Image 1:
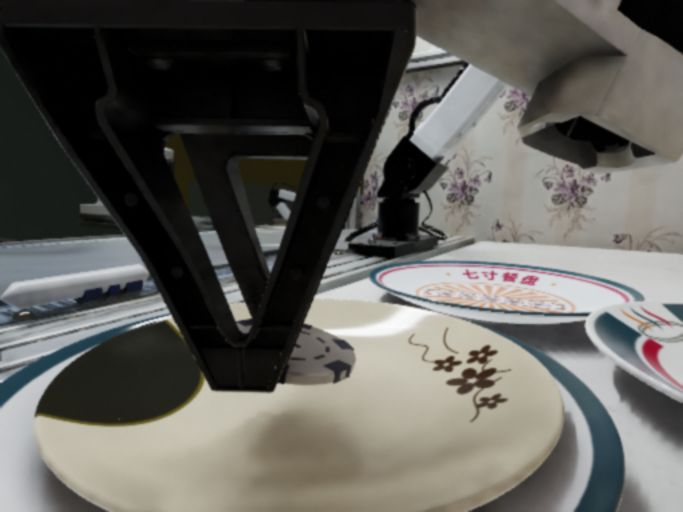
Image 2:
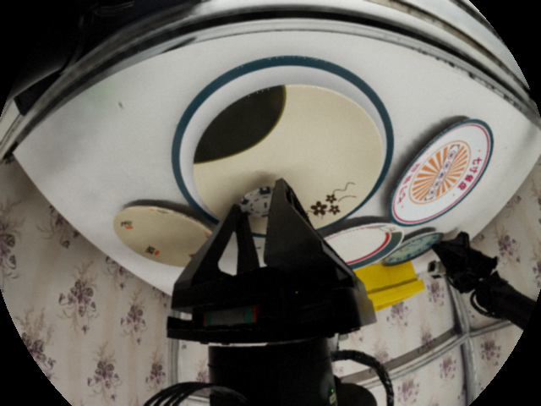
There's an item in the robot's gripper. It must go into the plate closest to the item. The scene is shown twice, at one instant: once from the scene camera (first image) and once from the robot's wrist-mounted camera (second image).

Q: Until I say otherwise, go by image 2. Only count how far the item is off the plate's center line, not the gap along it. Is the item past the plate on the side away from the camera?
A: Yes
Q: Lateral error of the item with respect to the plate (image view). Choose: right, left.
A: Left
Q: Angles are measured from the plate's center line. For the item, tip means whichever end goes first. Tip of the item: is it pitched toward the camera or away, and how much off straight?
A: Toward, 9°
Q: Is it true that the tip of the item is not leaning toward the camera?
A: No
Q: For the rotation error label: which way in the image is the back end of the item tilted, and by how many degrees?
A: Right, 6°
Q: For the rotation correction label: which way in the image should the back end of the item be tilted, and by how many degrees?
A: Left, 6°
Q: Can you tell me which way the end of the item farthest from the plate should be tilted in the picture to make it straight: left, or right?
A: Left
